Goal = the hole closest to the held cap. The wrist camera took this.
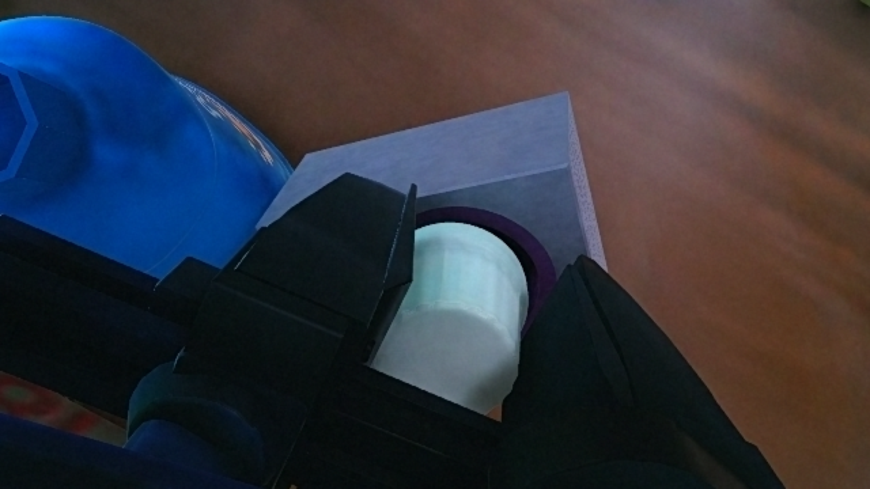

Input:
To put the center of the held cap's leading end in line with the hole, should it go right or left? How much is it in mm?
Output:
right, 2.0 mm
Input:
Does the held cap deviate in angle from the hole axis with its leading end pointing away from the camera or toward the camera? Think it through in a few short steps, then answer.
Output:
Leading end at (451, 289)
20 mm back along its center line: (447, 352)
If it were straight, that would be at (432, 375)
The difference has a component of 21.8 px toward the camera
At about 4.64 px/mm, that's 21.8 / 4.64 = 4.7 mm
Its back end leans asin(4.7 / 20) = 14° that way, so its leading end points away from the camera
So: away
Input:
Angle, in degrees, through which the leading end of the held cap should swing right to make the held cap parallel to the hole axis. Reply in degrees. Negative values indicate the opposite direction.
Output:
+4
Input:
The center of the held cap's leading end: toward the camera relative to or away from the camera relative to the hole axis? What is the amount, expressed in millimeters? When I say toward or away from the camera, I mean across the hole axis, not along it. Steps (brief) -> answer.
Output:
Leading end at (451, 289), hole at (464, 283)
Gap along the axis ≈ 5.2 mm
Pushed straight in, it lands at (456, 270)
Its miss has a component of 10.8 px toward the camera
Scale that way ≈ 4.21 px/mm
Offset = 10.8 / 4.21 = 2.6 mm
So: toward, 2.6 mm
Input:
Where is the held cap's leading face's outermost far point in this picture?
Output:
(440, 351)
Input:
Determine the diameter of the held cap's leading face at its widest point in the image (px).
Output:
148 px
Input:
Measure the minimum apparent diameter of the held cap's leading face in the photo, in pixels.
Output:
131 px
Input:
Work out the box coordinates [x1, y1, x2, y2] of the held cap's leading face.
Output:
[378, 220, 525, 351]
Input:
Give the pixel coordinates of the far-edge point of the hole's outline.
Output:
(453, 335)
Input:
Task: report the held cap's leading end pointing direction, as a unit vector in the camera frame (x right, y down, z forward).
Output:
[0.06, -0.40, 0.92]
